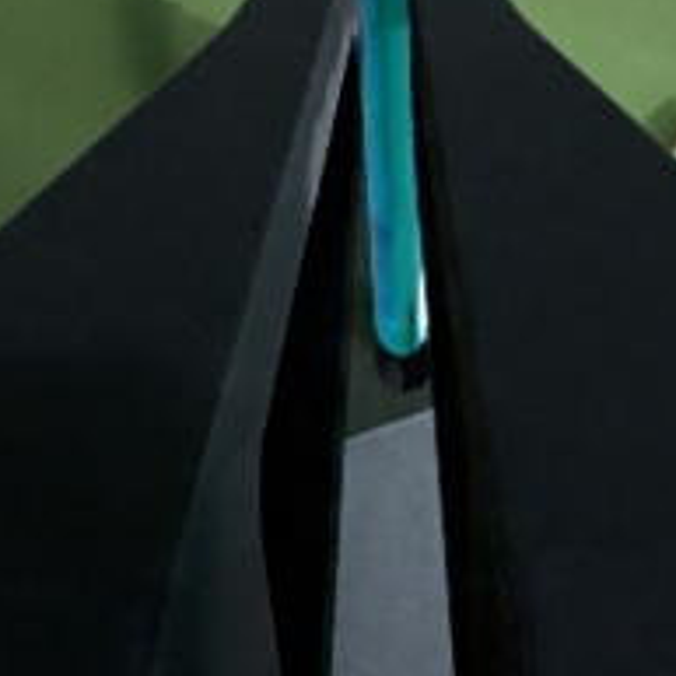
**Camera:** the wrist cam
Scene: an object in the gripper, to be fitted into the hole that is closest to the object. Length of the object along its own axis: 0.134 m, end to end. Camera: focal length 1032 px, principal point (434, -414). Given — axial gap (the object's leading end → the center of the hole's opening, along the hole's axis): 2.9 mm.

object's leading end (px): (401, 329)
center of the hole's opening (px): (403, 361)
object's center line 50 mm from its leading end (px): (388, 25)
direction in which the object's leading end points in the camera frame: [0.02, 0.93, 0.36]
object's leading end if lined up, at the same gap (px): (402, 340)
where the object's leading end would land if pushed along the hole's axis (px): (401, 348)
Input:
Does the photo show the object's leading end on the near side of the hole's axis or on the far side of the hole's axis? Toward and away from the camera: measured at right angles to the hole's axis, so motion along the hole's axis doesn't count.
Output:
far side
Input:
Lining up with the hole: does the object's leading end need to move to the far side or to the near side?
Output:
near side
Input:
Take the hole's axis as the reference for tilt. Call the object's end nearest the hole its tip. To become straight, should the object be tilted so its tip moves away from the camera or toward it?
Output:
It should be tilted so its tip moves toward the camera.
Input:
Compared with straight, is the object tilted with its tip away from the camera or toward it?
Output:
It's tilted with its tip away from the camera.
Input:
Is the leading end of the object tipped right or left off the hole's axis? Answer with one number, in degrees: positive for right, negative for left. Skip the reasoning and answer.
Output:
0.6
